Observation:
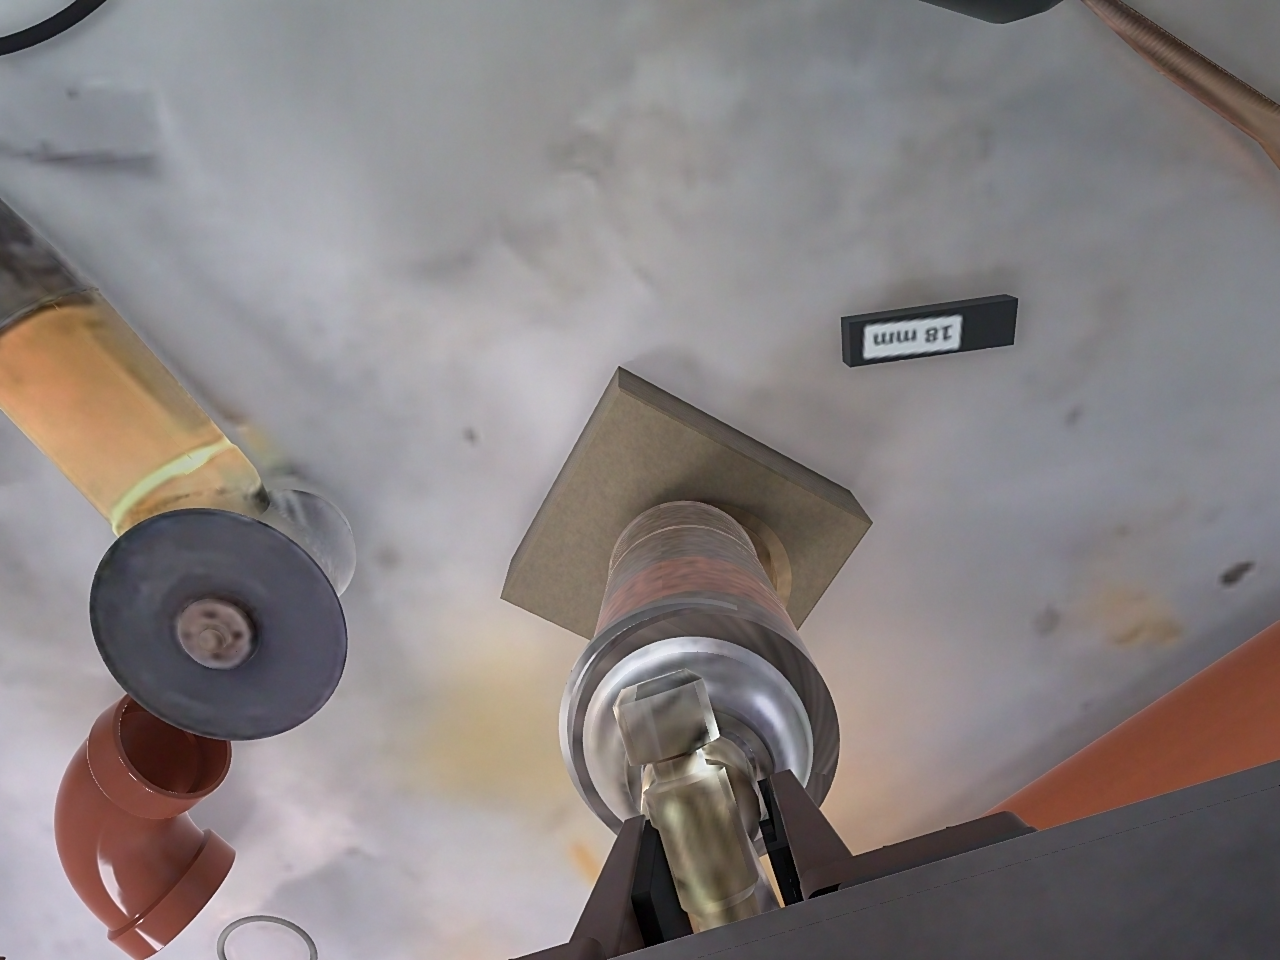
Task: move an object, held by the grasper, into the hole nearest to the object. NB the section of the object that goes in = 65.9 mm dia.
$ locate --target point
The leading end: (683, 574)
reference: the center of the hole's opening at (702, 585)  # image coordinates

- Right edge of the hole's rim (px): (776, 572)
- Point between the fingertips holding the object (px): (728, 864)
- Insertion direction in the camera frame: [-0.02, -0.34, 0.94]
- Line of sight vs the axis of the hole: 28 degrees
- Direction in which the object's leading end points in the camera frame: [0.02, -0.13, 0.99]
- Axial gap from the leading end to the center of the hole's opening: 21.2 mm
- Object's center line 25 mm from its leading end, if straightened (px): (688, 602)
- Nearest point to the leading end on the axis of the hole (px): (707, 607)
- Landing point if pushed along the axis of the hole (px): (680, 554)

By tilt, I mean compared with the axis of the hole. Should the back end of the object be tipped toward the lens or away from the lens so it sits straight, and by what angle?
Away from the lens, 13°

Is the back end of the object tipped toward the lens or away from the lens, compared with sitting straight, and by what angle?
Toward the lens, 13°

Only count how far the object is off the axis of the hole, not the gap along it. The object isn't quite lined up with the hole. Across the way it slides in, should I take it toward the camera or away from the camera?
away

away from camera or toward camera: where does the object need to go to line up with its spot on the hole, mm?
away from camera, 17.9 mm

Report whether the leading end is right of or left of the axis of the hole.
Left

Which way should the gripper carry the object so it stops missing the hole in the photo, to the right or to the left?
It should carry it to the right.

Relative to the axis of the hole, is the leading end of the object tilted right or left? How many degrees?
0 degrees
